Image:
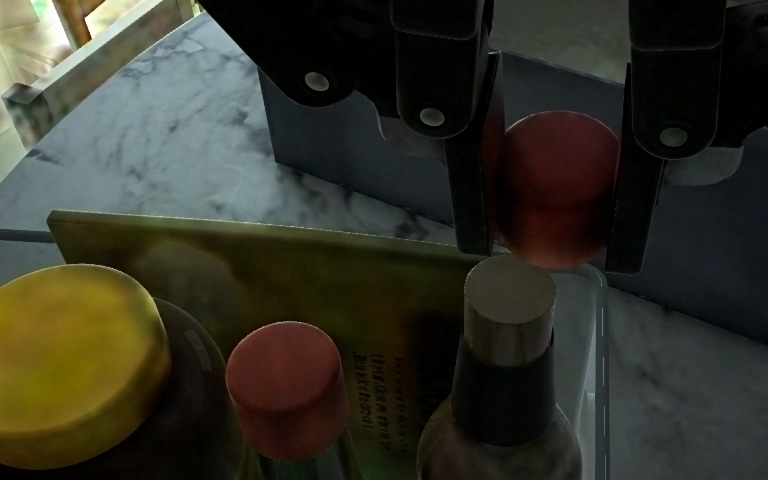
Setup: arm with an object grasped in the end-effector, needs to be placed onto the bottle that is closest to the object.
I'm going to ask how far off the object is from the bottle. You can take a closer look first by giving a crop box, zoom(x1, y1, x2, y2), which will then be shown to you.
zoom(320, 20, 700, 400)
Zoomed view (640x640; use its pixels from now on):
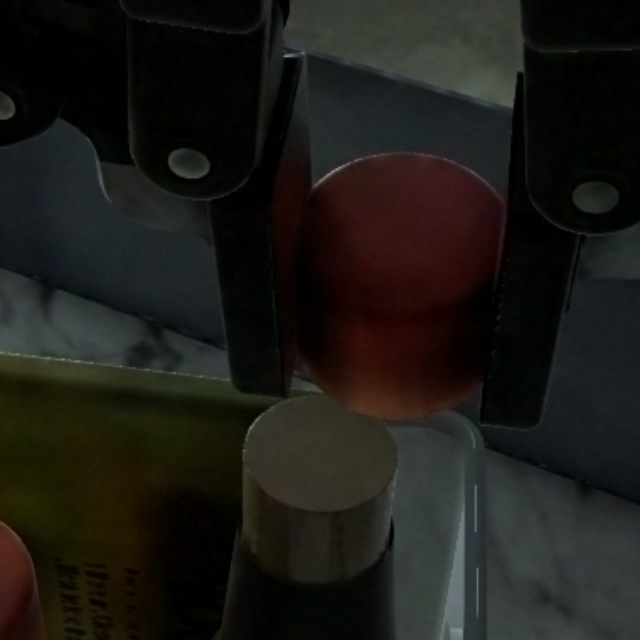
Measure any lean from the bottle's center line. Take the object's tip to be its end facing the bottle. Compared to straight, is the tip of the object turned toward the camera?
No
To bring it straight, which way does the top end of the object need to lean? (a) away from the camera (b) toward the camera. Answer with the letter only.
a
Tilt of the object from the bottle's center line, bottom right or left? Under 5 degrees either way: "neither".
neither
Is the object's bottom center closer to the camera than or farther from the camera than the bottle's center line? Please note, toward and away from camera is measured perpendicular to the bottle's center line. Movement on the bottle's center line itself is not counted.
Closer
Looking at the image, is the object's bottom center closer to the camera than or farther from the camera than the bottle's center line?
Closer
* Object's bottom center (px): (397, 333)
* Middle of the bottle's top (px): (320, 450)
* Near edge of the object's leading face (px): (392, 420)
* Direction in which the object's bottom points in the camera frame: [0.11, 0.57, 0.82]
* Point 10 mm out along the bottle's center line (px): (323, 402)
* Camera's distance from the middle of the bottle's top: 21.7 cm
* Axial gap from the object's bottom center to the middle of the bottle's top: 28.2 mm
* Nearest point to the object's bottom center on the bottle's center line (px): (328, 304)
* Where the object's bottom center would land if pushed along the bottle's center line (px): (382, 479)
